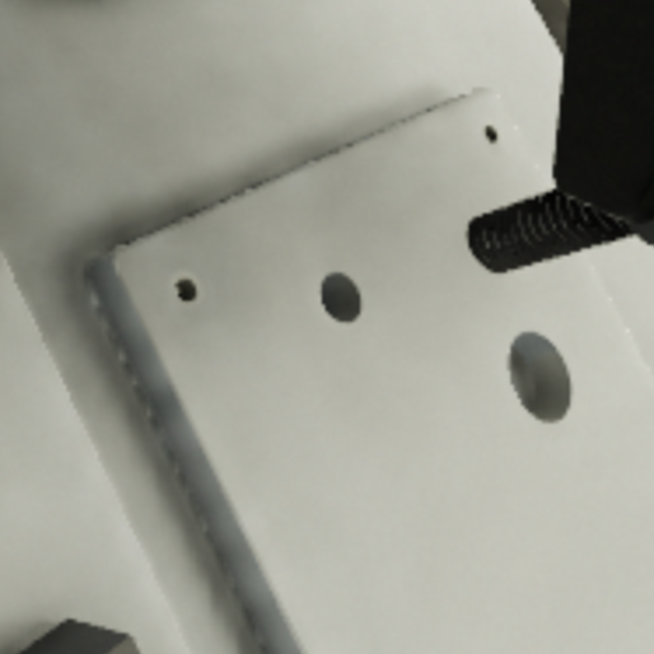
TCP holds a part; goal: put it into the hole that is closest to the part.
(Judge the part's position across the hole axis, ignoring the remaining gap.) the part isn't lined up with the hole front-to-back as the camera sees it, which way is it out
forward, toward the camera
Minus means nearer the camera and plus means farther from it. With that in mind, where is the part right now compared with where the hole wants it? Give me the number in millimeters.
-4.2 mm
